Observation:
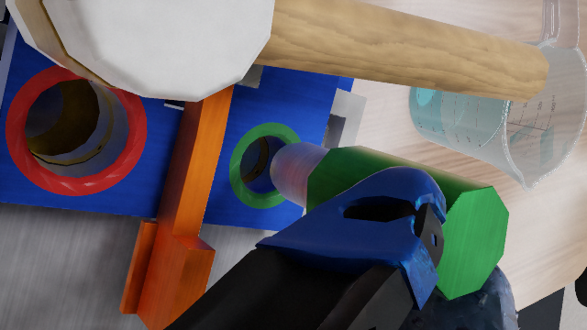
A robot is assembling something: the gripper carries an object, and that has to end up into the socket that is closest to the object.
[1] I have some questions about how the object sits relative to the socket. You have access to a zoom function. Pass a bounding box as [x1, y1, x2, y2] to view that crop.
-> [200, 70, 360, 230]
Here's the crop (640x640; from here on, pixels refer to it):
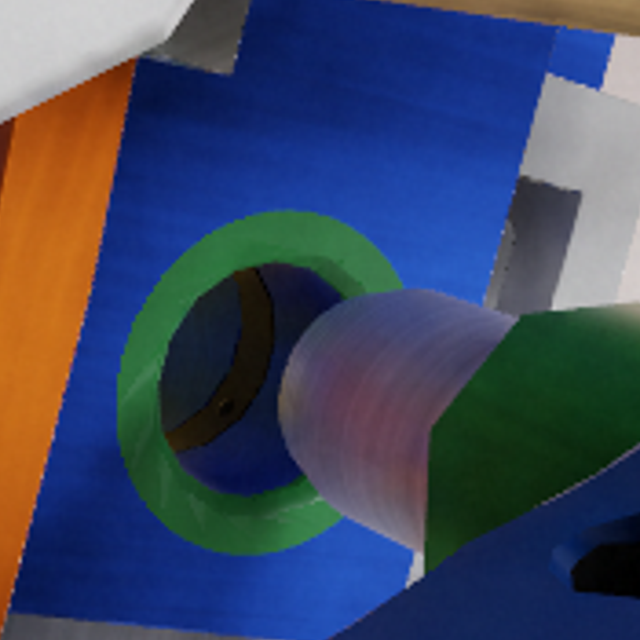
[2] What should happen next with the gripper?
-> Shift the object 2 mm toward the bottom of the picture and 1 mm to the far side. Then push it straight in.
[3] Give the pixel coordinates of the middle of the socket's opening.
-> x=273, y=385
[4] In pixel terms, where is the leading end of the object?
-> x=363, y=391
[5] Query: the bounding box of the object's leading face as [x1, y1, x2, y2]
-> [272, 288, 448, 492]
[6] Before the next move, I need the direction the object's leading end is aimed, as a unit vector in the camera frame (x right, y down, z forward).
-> [-0.55, -0.23, 0.80]
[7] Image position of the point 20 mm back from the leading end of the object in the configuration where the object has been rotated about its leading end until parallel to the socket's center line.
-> x=536, y=462
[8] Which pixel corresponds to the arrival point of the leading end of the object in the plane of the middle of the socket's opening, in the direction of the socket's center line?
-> x=271, y=354
